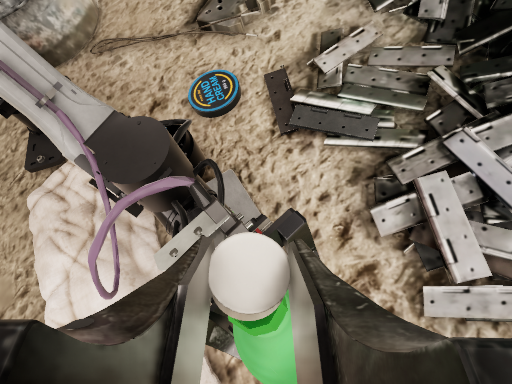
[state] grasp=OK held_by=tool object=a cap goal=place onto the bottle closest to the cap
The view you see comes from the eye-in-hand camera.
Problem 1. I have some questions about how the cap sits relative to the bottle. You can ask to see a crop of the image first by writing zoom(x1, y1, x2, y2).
zoom(180, 200, 340, 360)
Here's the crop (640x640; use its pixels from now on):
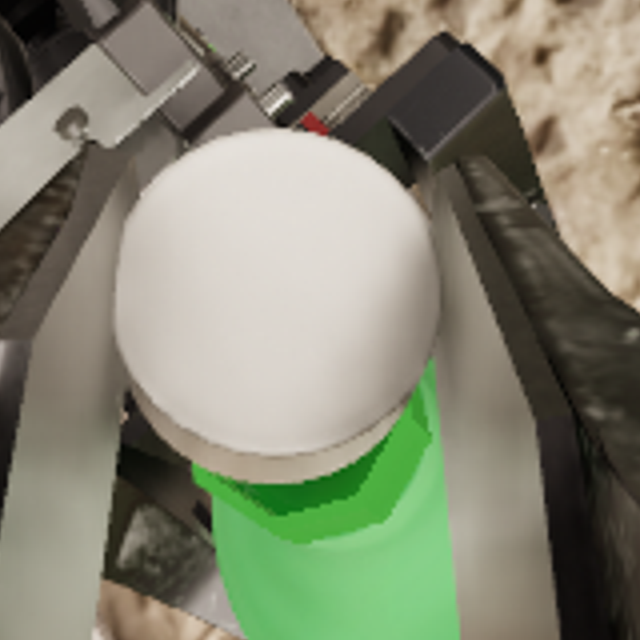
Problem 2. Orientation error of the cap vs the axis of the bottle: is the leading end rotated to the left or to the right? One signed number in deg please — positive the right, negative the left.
-15.9
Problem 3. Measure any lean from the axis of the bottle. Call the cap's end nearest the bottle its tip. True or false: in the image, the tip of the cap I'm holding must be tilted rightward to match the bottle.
True
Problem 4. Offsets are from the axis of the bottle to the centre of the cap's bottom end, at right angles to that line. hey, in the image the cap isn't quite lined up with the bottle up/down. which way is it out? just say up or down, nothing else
up
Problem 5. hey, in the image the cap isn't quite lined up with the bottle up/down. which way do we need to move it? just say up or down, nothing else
down
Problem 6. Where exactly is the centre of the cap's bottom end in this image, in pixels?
(272, 326)
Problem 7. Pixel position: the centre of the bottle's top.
(293, 404)
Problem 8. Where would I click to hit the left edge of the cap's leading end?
(119, 323)
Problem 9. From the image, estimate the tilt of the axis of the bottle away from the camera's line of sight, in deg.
17.0°
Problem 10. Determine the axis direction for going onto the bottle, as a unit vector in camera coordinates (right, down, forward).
[0.23, 0.43, 0.87]
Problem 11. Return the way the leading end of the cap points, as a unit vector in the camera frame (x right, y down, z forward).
[-0.04, 0.47, 0.88]
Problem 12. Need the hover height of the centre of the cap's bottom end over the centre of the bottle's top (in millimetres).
8.1 mm
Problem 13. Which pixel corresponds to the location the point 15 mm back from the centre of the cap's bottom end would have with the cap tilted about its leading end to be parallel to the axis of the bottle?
(230, 288)
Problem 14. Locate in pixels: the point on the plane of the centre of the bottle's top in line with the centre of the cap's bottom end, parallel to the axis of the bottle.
(292, 343)
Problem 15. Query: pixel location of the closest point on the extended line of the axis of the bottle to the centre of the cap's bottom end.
(273, 389)
